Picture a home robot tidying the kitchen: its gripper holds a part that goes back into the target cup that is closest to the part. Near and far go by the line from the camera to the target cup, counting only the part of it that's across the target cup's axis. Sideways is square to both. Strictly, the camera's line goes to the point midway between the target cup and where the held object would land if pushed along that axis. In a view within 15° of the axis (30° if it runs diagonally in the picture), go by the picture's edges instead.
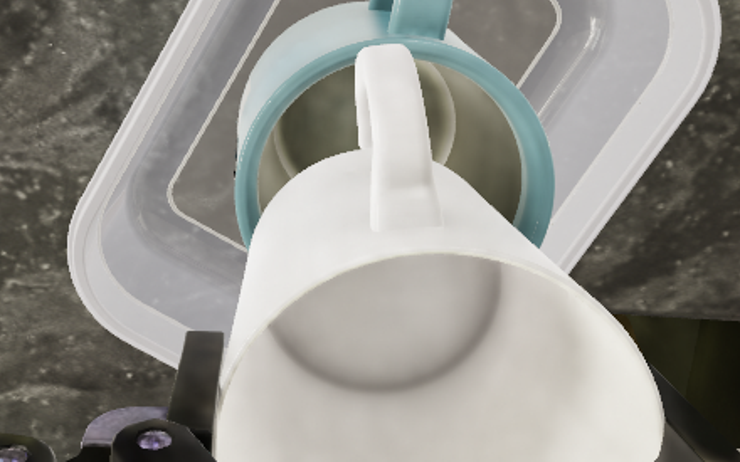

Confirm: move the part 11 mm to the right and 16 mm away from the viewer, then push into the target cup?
Not yet. That move goes the wrong way. Swing the part's back end 2° away from the viewer, pivoting on its leading end. Shift the part 11 mm to the right and 16 mm toward the viewer. Then push it straight in.

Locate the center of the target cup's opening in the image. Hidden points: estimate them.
(393, 196)

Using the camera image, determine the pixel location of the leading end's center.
(374, 271)

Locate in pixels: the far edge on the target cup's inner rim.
(436, 322)

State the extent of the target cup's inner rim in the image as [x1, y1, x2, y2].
[247, 52, 542, 328]

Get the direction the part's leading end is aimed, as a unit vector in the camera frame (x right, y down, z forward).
[0.07, -0.20, 0.98]

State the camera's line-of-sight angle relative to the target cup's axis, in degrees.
20°

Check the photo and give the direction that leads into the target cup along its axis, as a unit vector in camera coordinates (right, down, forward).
[0.06, -0.24, 0.97]

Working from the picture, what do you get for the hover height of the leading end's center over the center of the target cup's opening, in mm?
5 mm

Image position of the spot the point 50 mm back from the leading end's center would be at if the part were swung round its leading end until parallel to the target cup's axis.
(403, 374)

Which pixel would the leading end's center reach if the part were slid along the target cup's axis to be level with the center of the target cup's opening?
(372, 263)
